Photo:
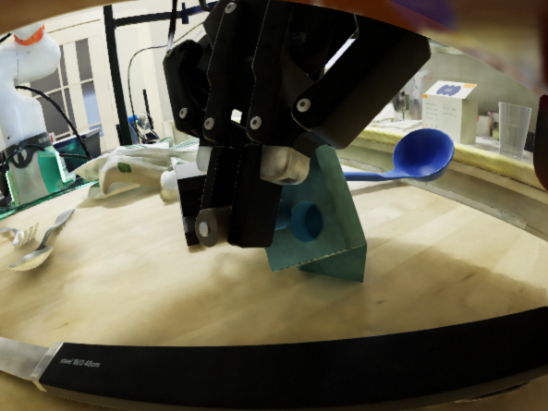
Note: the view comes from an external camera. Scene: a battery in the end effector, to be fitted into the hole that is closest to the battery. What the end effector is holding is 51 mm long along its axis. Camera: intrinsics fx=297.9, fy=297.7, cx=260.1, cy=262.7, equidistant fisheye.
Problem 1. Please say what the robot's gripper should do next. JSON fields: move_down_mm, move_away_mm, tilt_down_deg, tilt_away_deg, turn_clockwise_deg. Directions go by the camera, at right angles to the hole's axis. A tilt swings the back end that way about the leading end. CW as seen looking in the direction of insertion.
{"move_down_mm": 3.9, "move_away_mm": -12.8, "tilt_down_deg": -4, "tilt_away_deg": -1, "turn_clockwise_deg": 0}
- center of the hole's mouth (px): x=305, y=221
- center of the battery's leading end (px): x=281, y=213
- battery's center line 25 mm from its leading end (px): x=247, y=217
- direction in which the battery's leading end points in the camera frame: [0.63, -0.20, 0.75]

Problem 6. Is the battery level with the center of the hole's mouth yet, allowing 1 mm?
yes
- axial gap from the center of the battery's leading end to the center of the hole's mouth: 0.5 mm
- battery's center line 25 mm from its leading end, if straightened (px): x=248, y=213
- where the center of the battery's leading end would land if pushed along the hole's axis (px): x=282, y=213
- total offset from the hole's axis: 13.4 mm
